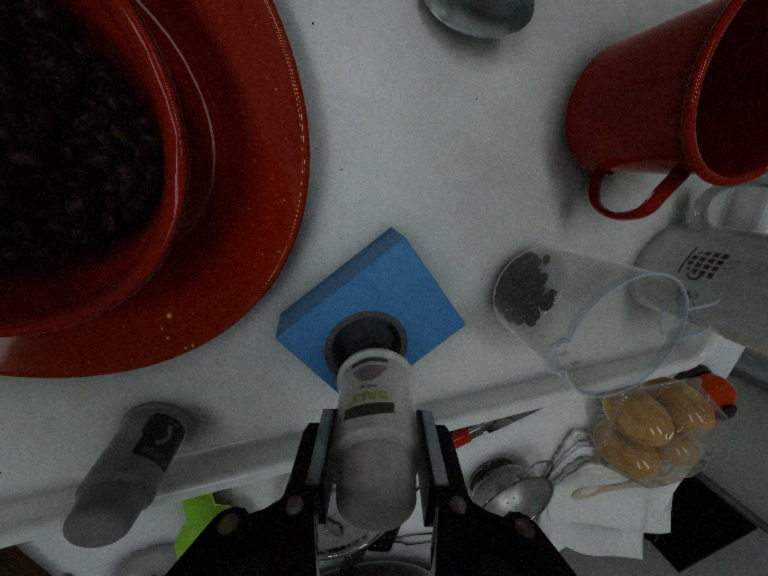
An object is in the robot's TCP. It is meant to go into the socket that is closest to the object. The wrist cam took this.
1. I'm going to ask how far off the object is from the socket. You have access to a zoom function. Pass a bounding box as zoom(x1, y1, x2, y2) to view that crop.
zoom(250, 220, 570, 540)
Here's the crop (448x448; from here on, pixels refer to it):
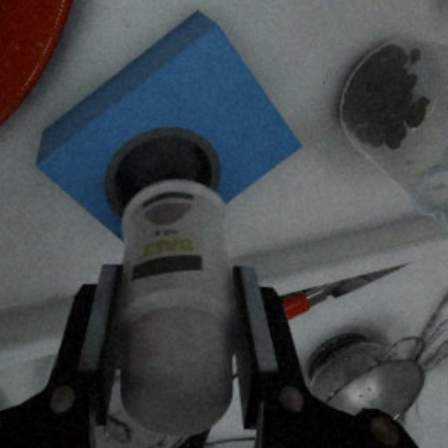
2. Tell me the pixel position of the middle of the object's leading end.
(176, 224)
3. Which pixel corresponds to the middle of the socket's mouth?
(164, 180)
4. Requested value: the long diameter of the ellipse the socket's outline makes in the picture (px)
100
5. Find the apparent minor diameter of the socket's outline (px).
83
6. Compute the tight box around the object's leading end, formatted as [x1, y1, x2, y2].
[122, 177, 230, 266]
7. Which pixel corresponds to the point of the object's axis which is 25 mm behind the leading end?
(176, 270)
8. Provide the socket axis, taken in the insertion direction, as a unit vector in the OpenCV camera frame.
[-0.23, -0.36, 0.90]
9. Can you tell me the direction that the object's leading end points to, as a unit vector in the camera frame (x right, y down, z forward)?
[-0.03, -0.36, 0.93]
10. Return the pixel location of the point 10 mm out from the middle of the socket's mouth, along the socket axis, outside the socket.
(168, 192)
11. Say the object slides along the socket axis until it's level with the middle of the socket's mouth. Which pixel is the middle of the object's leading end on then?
(165, 187)
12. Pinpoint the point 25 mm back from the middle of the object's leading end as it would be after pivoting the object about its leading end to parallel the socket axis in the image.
(190, 269)
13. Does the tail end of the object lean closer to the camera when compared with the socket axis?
yes
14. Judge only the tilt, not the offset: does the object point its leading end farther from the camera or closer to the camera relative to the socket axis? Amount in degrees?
3.4 deg farther
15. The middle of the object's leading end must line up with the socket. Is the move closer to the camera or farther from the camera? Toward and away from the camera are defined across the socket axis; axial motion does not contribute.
closer
